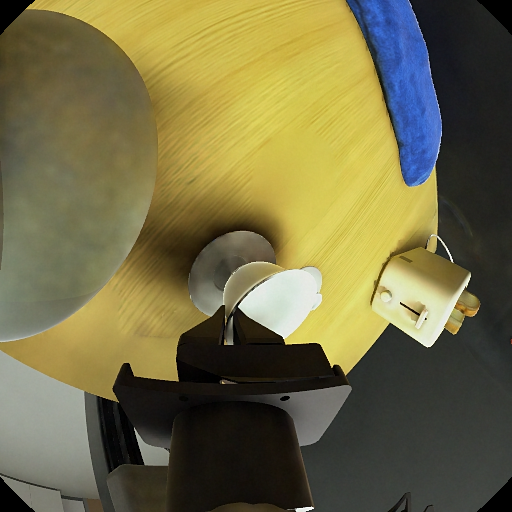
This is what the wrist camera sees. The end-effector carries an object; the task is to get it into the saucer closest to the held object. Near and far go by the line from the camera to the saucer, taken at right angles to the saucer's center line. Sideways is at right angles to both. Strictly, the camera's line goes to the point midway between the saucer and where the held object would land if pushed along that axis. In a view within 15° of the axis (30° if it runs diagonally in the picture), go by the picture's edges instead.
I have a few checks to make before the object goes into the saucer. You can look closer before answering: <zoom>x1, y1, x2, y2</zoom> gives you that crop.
<zoom>140, 180, 290, 330</zoom>
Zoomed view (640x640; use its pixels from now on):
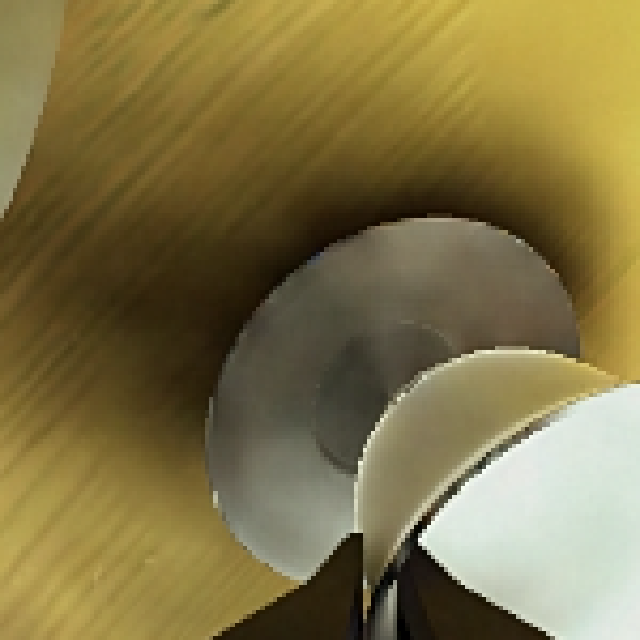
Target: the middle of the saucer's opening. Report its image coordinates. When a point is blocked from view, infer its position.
[410, 418]
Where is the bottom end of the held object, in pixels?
[446, 427]
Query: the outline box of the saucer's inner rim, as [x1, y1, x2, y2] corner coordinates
[223, 234, 571, 576]
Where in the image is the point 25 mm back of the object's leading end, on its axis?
[503, 495]
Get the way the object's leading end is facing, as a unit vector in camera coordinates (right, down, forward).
[-0.50, -0.48, 0.72]
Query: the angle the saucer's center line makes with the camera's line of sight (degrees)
39.6 deg
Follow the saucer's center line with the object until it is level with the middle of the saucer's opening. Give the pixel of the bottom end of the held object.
[440, 421]
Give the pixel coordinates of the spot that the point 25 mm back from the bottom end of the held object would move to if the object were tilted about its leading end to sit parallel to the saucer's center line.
[504, 484]
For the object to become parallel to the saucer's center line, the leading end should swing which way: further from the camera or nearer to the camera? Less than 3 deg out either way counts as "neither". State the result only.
further
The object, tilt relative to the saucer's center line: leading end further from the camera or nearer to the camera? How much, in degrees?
nearer, 4.9 deg
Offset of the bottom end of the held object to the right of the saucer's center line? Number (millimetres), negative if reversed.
4.5
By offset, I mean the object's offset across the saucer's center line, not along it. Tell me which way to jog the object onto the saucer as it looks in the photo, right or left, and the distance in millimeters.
Left, 4.5 millimeters
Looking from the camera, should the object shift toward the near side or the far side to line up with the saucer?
Near side
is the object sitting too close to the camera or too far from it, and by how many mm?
too far from the camera, 6.8 mm
